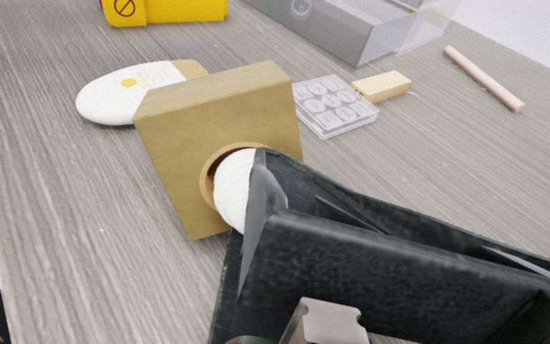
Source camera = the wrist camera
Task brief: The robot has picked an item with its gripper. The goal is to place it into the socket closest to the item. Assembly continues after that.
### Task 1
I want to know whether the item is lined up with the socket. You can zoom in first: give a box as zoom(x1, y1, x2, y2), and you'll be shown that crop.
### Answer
zoom(170, 90, 330, 250)
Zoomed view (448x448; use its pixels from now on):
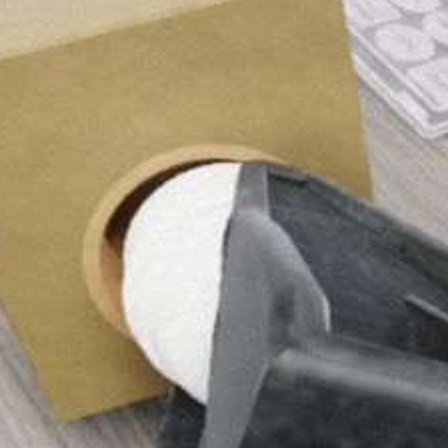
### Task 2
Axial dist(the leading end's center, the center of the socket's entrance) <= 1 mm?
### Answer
yes
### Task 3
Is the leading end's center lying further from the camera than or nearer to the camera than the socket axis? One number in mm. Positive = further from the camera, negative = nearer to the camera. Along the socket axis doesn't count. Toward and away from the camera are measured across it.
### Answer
-0.6
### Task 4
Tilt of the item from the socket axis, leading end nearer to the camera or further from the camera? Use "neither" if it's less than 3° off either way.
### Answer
neither
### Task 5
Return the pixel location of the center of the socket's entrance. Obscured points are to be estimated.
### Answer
[210, 257]
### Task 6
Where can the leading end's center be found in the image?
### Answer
[224, 252]
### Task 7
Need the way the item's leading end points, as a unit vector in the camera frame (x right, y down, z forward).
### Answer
[-0.22, -0.49, 0.84]
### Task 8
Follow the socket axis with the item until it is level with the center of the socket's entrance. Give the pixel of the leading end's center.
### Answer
[224, 251]
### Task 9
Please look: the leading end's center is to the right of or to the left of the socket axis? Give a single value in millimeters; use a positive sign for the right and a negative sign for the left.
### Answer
+2.6
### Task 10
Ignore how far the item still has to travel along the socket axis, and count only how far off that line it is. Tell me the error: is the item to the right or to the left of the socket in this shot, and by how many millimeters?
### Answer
To the right, 2.6 millimeters
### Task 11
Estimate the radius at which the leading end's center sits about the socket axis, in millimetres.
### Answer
2.6 mm
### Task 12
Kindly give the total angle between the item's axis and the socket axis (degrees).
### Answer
1°
